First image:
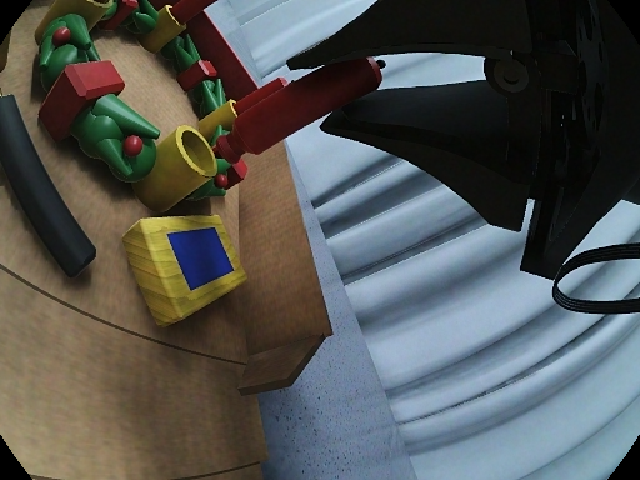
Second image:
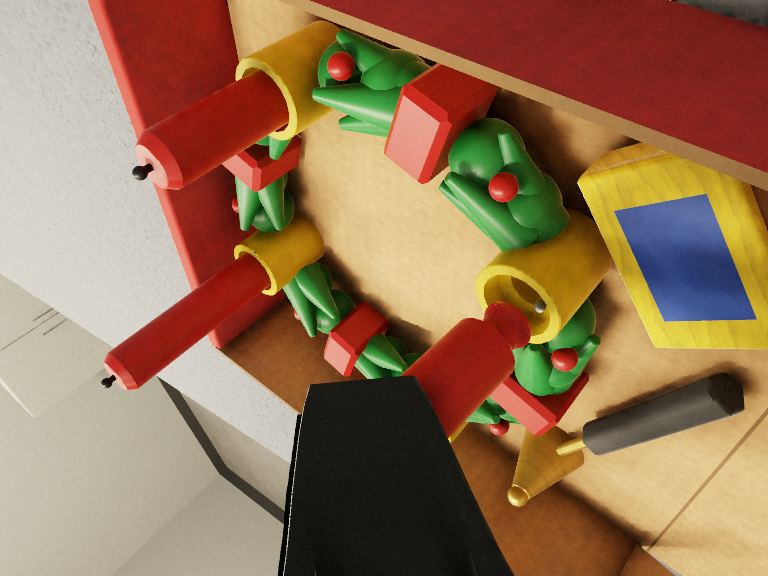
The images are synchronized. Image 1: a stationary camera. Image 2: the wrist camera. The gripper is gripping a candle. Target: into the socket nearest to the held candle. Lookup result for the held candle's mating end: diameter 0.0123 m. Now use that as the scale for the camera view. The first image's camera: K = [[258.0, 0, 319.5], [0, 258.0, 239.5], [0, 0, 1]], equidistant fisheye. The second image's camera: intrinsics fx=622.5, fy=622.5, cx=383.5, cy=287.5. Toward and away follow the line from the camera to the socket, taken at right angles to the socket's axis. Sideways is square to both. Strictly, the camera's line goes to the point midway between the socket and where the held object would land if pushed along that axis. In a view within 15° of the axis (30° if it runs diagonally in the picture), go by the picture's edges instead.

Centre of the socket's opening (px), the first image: [198, 150]
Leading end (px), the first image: [224, 152]
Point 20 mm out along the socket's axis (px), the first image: [241, 120]
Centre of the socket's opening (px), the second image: [515, 305]
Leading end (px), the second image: [511, 320]
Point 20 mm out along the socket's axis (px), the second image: [469, 357]
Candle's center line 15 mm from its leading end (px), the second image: [471, 360]
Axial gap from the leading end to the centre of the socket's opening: 9 mm
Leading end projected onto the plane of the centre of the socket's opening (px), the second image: [531, 298]
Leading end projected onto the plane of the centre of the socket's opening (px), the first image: [206, 164]

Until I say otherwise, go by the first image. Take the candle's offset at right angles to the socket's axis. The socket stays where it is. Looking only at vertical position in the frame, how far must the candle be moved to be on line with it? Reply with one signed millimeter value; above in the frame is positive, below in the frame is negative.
+6 mm

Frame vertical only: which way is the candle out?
Toward the bottom

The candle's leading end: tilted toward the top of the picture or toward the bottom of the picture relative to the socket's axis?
Down

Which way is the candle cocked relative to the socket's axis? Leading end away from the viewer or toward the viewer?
Toward

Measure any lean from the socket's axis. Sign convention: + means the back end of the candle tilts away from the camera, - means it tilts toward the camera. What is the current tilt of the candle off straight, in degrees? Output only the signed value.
+3
